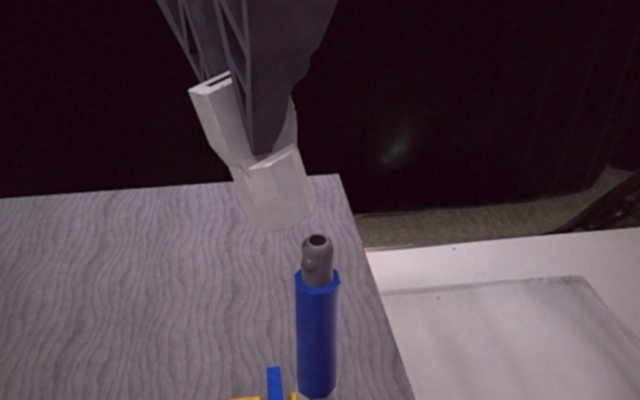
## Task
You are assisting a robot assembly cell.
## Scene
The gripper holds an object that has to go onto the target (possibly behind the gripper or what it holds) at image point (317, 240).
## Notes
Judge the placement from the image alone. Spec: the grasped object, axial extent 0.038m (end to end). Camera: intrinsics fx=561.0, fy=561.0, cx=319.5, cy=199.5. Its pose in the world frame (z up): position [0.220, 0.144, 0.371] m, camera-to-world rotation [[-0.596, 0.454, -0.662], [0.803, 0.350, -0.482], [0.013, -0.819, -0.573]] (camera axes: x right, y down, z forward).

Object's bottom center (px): x=283, y=213
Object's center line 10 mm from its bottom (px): x=271, y=180
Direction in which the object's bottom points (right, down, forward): [0.26, 0.84, 0.48]
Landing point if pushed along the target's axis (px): x=283, y=230
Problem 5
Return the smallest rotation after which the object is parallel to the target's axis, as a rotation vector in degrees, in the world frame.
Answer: [-16, -5, 0]
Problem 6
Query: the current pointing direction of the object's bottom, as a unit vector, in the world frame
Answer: [-0.09, 0.28, -0.96]
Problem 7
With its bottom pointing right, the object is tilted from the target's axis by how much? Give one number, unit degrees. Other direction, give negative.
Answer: 16
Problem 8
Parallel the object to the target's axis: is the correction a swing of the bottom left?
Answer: Yes
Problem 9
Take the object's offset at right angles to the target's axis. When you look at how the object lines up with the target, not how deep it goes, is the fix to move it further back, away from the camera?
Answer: No
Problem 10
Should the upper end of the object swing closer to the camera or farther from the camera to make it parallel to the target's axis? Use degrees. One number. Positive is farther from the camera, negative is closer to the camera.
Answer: -6
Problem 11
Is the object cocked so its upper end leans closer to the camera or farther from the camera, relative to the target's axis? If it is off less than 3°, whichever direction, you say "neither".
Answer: Farther
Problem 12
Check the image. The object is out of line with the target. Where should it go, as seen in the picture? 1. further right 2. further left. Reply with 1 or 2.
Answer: 1
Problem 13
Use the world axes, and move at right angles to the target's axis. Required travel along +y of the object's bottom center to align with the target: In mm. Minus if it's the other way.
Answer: 9.5
